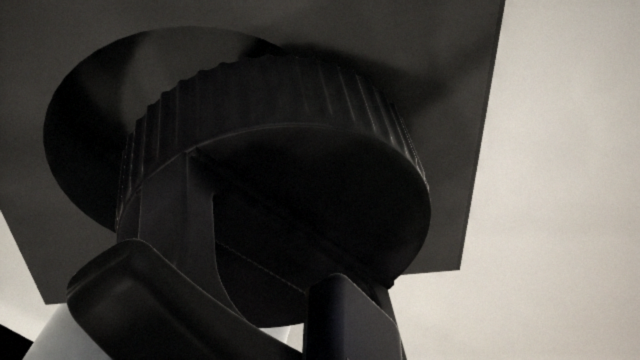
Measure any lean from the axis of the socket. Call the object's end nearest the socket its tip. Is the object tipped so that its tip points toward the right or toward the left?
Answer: Its tip points toward the left.
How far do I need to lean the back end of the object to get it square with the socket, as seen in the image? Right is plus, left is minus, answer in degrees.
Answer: -3.9°
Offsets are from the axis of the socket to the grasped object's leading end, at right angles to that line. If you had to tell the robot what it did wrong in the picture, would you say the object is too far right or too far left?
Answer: I'd say it's too far right.
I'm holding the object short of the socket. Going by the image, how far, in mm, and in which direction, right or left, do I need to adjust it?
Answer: 16.2 mm, left
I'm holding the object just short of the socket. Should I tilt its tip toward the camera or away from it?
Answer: Away from the camera.
